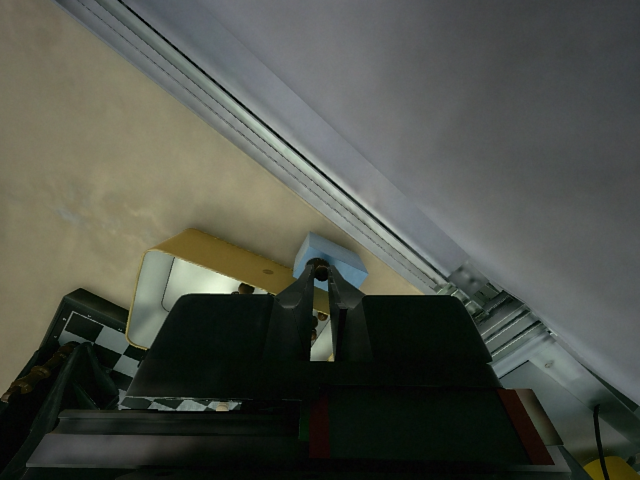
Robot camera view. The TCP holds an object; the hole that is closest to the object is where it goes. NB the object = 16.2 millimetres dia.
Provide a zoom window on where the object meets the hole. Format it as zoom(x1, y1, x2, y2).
zoom(270, 230, 370, 330)
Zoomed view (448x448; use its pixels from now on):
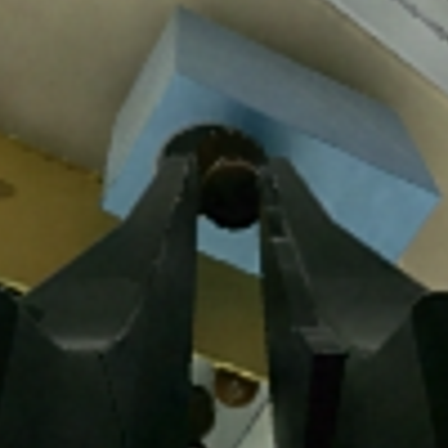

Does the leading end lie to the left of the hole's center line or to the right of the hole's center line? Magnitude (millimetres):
4 mm right

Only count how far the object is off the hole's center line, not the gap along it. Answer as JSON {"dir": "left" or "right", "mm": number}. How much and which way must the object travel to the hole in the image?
{"dir": "left", "mm": 4}

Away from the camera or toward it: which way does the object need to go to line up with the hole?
away

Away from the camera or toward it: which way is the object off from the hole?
toward
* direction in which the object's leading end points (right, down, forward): [-0.04, -0.05, 1.00]
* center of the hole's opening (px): (207, 171)
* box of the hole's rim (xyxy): [156, 125, 258, 215]

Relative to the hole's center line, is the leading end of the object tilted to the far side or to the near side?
far side

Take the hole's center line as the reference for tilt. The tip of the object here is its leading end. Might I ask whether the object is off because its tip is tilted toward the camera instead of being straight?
No
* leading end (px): (228, 169)
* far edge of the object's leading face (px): (230, 208)
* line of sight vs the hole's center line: 29°
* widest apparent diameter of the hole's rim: 102 px
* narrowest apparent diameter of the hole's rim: 90 px
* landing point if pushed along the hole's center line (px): (227, 160)
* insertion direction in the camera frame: [-0.04, -0.36, 0.93]
